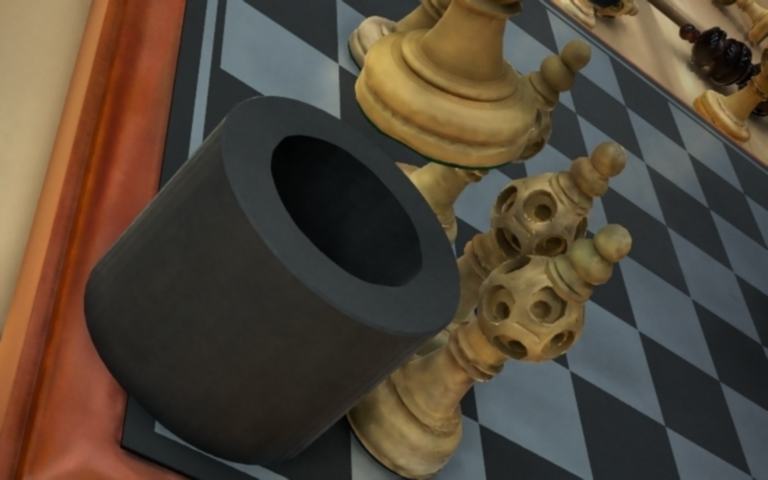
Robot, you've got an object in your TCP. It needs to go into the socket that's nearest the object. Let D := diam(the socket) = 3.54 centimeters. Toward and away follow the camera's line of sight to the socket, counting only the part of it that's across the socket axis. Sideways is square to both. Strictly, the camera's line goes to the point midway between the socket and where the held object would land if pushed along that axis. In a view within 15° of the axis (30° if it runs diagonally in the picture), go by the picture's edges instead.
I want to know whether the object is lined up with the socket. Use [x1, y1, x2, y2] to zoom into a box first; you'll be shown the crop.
[170, 0, 630, 460]
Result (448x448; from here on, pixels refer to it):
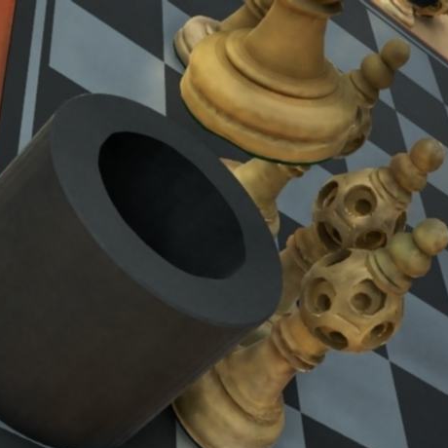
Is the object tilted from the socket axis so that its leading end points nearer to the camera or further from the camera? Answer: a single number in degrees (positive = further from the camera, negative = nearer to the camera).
7
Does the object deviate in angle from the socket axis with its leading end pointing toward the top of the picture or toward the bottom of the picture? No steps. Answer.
Down
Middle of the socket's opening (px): (174, 203)
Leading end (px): (262, 116)
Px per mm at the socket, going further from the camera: 2.6
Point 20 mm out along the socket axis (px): (243, 135)
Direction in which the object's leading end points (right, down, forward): [-0.29, 0.77, 0.56]
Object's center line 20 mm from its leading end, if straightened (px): (339, 39)
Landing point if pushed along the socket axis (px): (175, 202)
